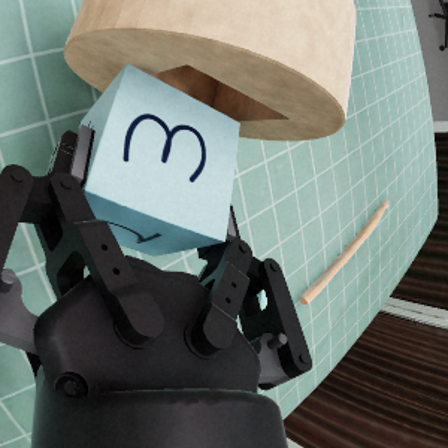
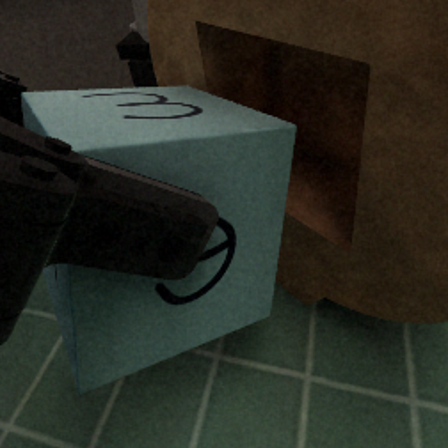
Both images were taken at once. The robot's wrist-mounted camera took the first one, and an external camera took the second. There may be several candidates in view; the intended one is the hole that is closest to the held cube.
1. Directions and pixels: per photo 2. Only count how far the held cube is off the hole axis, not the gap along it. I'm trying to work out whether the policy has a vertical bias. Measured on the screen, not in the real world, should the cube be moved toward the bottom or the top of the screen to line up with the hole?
Top

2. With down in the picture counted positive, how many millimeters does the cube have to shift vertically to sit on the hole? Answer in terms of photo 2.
-7.3 mm

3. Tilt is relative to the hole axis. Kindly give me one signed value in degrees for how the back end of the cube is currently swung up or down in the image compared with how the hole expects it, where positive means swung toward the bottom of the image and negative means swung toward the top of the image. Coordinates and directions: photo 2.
-20°

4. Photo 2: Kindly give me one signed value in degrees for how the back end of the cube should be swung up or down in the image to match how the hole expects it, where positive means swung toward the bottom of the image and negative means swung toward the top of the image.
+20°

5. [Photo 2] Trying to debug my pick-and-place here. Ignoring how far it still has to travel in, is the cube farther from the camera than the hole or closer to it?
Farther

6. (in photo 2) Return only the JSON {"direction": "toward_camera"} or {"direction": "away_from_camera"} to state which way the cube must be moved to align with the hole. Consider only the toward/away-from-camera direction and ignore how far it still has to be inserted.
{"direction": "toward_camera"}

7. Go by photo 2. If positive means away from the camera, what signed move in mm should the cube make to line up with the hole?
-24.2 mm

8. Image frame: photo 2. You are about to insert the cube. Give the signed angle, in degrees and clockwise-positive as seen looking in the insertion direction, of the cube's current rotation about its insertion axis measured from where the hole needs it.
-8°

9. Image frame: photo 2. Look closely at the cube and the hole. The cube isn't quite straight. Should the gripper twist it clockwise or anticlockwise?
clockwise

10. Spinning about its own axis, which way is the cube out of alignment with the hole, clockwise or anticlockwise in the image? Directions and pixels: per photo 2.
It's out anticlockwise.

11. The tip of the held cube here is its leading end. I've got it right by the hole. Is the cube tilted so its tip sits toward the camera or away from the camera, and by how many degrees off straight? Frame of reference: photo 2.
Tip away from the camera, 8°

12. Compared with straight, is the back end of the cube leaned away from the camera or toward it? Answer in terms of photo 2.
Toward the camera

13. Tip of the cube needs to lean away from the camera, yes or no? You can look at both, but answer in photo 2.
No
